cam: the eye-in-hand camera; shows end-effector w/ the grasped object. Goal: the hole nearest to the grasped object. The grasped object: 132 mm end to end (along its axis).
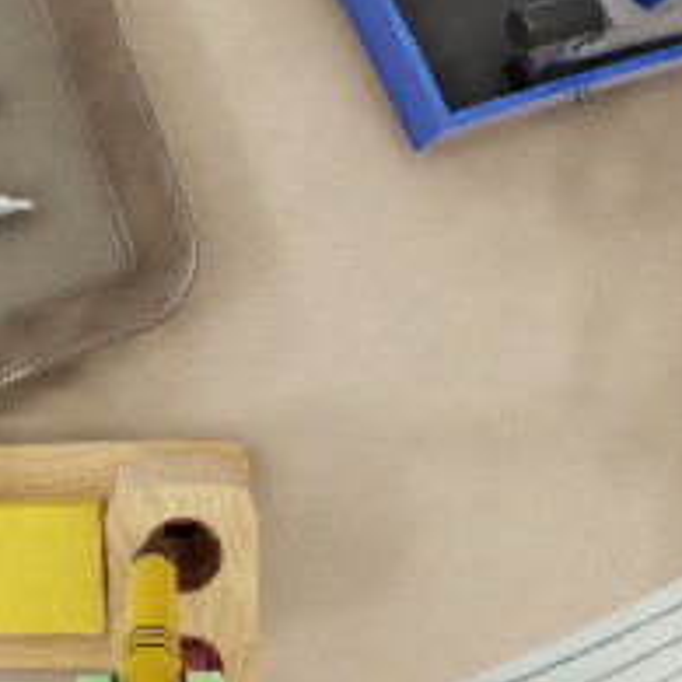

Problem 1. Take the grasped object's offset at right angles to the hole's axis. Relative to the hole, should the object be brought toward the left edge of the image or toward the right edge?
It should be brought toward the right edge.
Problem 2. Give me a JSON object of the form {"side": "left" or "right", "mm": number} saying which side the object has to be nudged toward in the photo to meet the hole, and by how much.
{"side": "right", "mm": 9.1}
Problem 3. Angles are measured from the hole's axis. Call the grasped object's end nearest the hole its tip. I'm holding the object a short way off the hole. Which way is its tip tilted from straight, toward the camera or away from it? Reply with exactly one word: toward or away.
toward
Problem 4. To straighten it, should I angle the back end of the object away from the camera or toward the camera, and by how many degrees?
Toward the camera, 9 degrees
